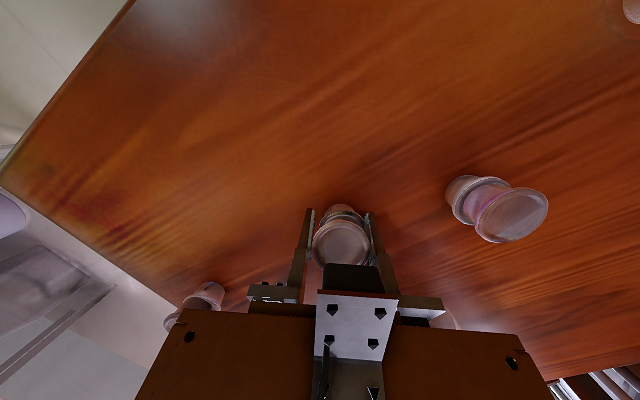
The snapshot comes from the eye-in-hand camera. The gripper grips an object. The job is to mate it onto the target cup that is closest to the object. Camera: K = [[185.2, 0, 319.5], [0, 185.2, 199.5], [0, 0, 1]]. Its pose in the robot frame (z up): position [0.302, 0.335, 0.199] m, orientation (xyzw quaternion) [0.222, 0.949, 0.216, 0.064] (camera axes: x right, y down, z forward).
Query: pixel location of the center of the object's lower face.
(338, 236)
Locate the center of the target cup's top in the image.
(342, 232)
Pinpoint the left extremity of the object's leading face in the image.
(320, 238)
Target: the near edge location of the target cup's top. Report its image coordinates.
(339, 211)
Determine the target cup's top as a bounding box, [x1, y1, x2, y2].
[318, 211, 366, 251]
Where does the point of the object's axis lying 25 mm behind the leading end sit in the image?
(340, 250)
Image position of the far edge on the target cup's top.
(344, 251)
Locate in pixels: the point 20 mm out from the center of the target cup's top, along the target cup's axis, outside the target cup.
(344, 248)
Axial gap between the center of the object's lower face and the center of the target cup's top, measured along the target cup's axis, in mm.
5.2 mm
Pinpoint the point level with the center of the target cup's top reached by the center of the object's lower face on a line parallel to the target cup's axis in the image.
(338, 232)
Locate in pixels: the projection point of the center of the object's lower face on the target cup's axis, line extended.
(342, 236)
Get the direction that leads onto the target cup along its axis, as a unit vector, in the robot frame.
[0.00, 0.00, -1.00]
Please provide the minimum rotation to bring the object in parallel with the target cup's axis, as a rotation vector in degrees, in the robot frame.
[-14, 6, 0]
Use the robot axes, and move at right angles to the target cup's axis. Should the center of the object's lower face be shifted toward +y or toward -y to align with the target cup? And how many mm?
+y, 1.3 mm
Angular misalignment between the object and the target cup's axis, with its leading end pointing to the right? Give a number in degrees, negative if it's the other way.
-2
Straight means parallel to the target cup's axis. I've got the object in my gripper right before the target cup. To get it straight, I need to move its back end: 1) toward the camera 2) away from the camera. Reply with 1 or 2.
2
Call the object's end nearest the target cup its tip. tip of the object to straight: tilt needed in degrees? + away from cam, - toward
-15°
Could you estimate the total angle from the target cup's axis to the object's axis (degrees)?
16°
